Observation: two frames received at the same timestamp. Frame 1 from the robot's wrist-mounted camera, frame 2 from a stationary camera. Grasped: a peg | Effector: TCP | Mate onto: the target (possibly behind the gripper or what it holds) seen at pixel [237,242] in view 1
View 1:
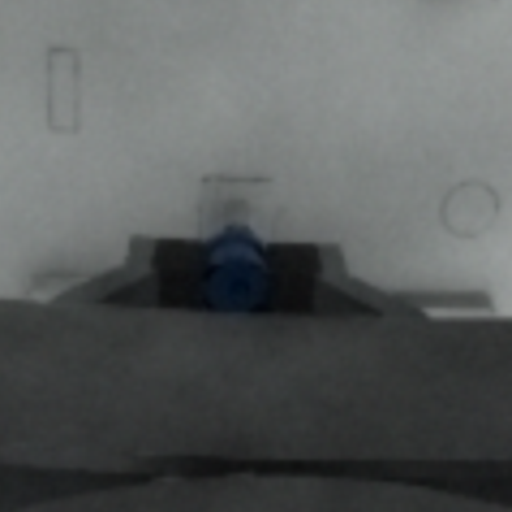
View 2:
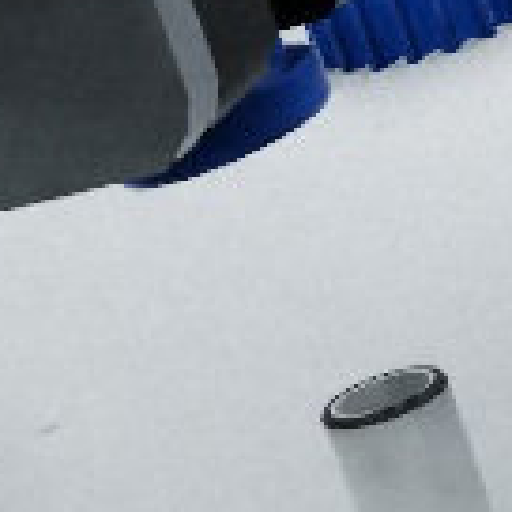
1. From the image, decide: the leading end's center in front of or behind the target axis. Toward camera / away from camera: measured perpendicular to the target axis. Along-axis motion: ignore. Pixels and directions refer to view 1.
In front
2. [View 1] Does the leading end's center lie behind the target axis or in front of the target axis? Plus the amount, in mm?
3.9 mm in front
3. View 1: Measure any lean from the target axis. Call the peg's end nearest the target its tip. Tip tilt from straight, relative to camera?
5° away from the camera.
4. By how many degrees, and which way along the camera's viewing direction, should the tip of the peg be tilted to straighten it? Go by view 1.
5° toward the camera
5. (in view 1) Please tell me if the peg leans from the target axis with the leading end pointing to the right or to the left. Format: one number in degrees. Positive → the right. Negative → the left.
-1
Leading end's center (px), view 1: (234, 262)
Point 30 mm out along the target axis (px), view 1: (237, 305)
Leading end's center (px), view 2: (226, 141)
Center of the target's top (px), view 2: (382, 392)
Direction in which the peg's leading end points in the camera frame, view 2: [0.38, 0.90, 0.22]
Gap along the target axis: 18.4 mm
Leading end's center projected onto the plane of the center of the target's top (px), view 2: (322, 408)
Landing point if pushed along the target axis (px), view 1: (234, 226)
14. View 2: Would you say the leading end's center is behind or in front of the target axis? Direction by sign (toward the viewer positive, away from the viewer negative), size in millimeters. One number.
-1.1
